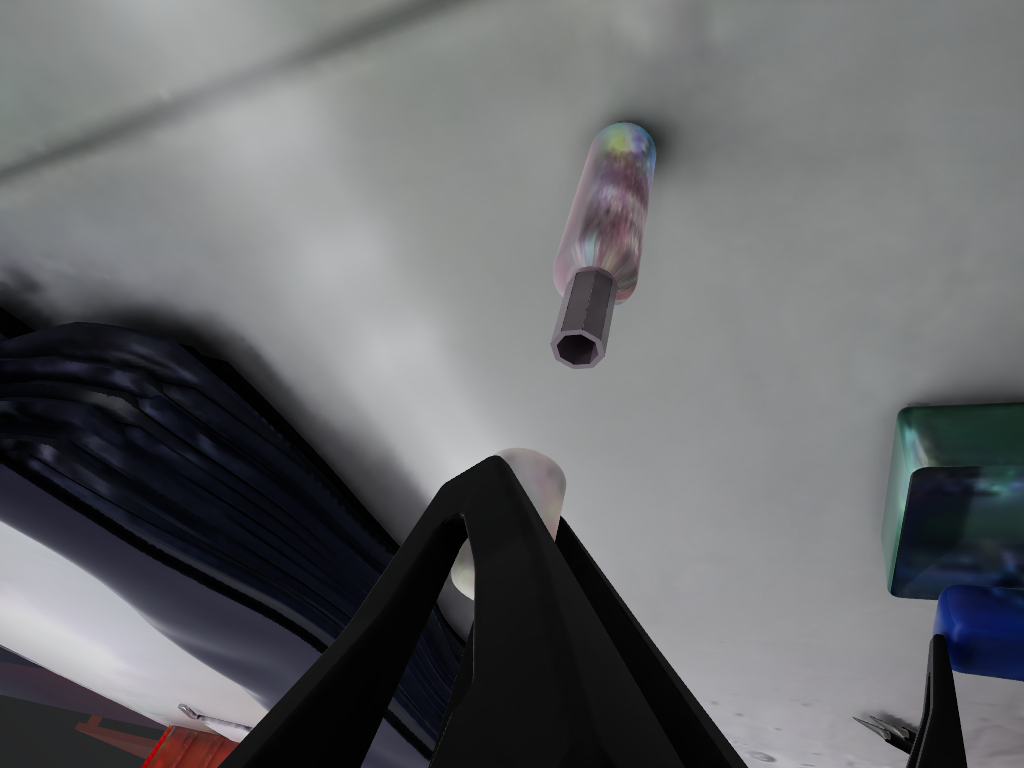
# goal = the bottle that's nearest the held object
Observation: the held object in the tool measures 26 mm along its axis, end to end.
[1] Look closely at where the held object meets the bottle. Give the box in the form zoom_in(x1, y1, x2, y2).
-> zoom_in(410, 270, 710, 570)
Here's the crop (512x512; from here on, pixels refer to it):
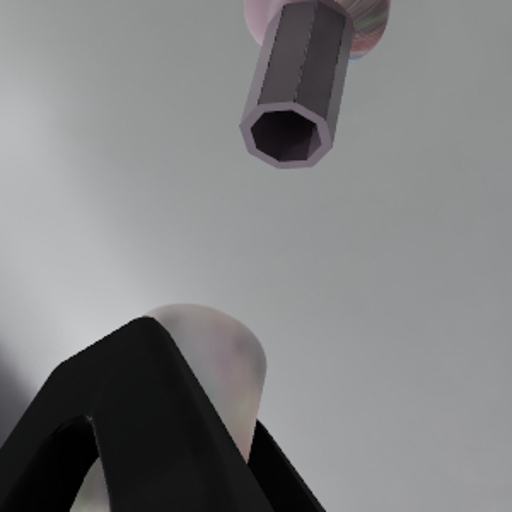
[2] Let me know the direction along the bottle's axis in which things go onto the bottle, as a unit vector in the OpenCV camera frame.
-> [0.23, -0.71, 0.67]
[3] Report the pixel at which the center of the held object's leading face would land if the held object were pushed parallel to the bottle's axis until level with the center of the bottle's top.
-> (247, 162)
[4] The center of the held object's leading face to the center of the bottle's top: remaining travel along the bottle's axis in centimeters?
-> 3.16 cm
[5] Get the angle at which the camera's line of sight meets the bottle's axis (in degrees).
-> 43
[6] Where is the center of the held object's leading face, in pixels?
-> (199, 346)
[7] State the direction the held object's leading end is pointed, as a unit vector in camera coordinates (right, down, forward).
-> [0.23, -0.67, 0.71]
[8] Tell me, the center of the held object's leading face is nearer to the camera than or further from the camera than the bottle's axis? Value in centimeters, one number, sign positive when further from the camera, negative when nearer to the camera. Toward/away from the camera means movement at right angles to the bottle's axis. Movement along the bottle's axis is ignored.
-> 0.66
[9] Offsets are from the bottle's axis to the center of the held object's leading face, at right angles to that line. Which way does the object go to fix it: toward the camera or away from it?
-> Toward the camera, 6.6 mm.
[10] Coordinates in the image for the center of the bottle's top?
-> (285, 136)
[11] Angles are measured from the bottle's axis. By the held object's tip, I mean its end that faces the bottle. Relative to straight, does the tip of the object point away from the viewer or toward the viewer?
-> away
